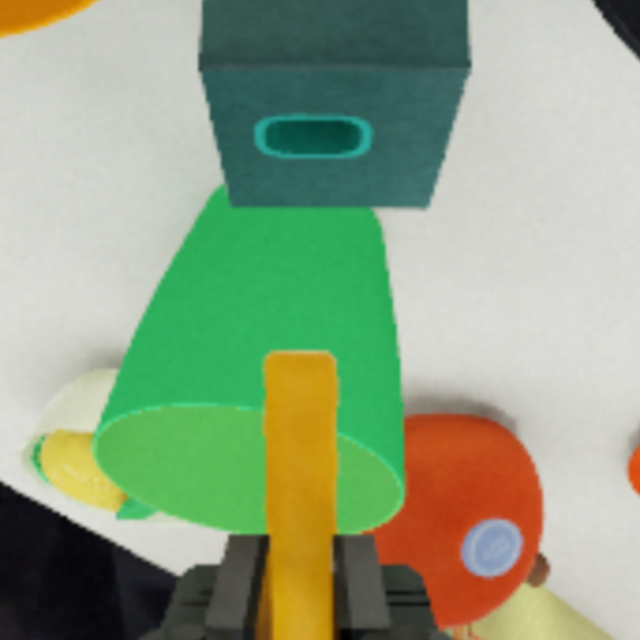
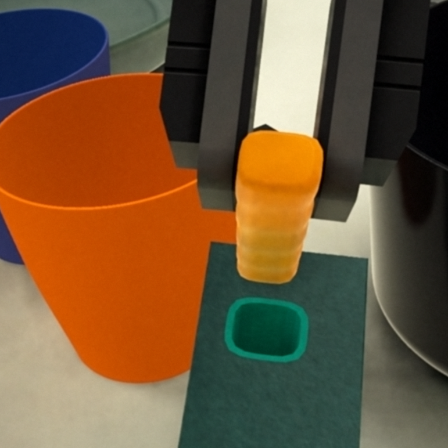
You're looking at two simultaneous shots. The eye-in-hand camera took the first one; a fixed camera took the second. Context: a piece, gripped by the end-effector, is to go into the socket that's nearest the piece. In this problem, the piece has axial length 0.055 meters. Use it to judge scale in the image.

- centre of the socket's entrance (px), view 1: (313, 137)
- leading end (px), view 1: (300, 352)
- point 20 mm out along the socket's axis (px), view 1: (311, 255)
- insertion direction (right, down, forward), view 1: [0.00, -0.99, 0.12]
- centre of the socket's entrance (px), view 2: (266, 328)
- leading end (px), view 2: (266, 261)
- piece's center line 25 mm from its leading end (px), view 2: (271, 223)
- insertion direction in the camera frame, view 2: [0.07, 0.52, 0.85]
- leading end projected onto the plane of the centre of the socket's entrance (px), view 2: (257, 343)
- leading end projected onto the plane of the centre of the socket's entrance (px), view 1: (302, 147)

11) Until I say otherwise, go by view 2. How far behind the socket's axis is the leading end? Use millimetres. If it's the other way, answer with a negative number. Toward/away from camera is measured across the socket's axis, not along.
-4.0

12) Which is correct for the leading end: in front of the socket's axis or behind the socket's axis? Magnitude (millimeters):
4.0 mm in front

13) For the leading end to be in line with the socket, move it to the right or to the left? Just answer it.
right

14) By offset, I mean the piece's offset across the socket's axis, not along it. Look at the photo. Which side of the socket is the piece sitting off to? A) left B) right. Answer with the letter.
A

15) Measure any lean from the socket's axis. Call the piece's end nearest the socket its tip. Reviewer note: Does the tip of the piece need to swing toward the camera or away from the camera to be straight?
The tip needs to swing 19° toward the camera.

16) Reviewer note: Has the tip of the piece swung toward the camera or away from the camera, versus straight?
The tip has swung 19° away from the camera.
